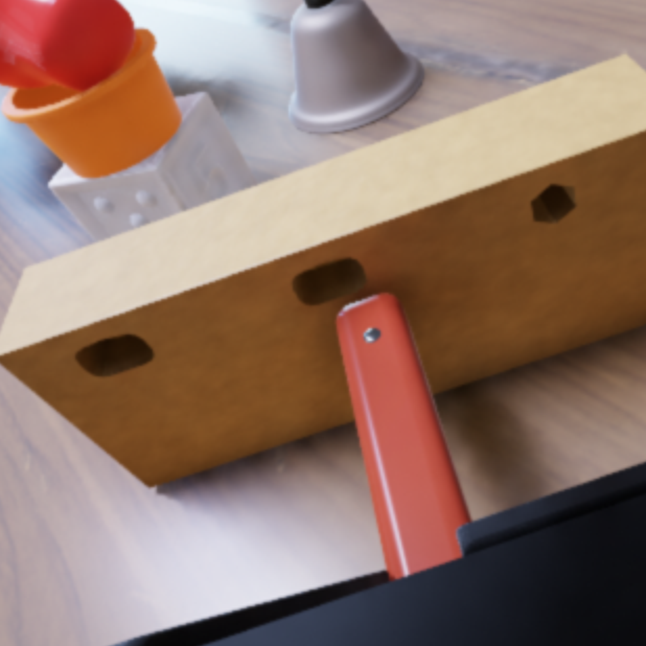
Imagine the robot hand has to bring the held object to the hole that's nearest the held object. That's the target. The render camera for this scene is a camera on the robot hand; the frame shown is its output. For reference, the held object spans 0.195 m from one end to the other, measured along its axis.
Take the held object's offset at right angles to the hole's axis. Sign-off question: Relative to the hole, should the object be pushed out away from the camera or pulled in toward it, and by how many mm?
In toward the camera, 8.4 mm
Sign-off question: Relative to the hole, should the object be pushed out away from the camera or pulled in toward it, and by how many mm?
In toward the camera, 8.4 mm
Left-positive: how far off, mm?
-8.2 mm
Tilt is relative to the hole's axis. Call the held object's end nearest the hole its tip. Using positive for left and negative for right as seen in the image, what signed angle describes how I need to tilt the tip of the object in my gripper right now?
-2°
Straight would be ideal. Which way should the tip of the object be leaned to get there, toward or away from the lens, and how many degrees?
Away from the lens, 2°
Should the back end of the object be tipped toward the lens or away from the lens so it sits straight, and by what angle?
Toward the lens, 2°
